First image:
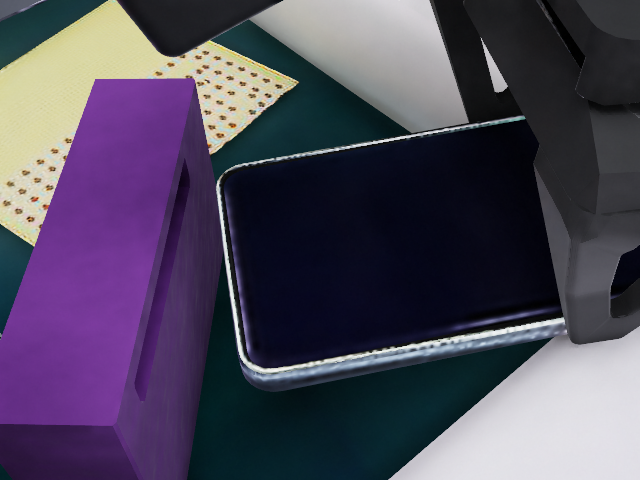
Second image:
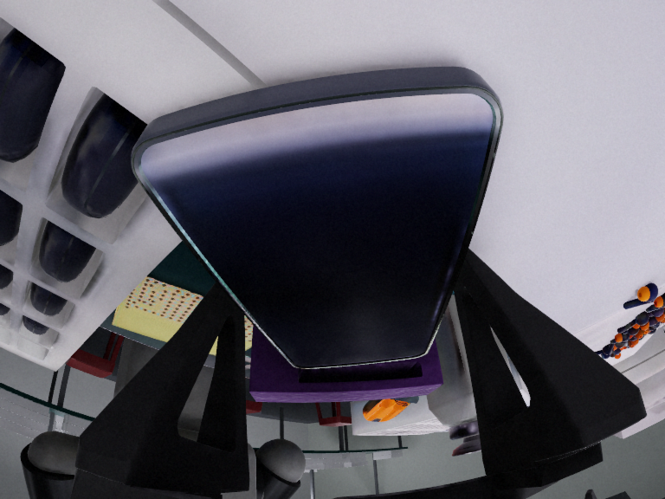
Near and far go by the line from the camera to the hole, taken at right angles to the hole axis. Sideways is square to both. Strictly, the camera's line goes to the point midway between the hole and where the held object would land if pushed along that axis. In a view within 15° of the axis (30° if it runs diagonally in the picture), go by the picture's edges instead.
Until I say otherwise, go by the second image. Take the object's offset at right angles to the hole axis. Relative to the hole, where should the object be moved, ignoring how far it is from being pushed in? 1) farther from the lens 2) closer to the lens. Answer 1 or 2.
2
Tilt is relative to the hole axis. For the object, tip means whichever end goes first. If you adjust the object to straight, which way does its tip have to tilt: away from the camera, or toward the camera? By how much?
Toward the camera, 8.3 degrees
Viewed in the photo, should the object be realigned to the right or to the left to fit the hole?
Right
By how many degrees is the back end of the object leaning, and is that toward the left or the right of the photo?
9.8°, toward the left.
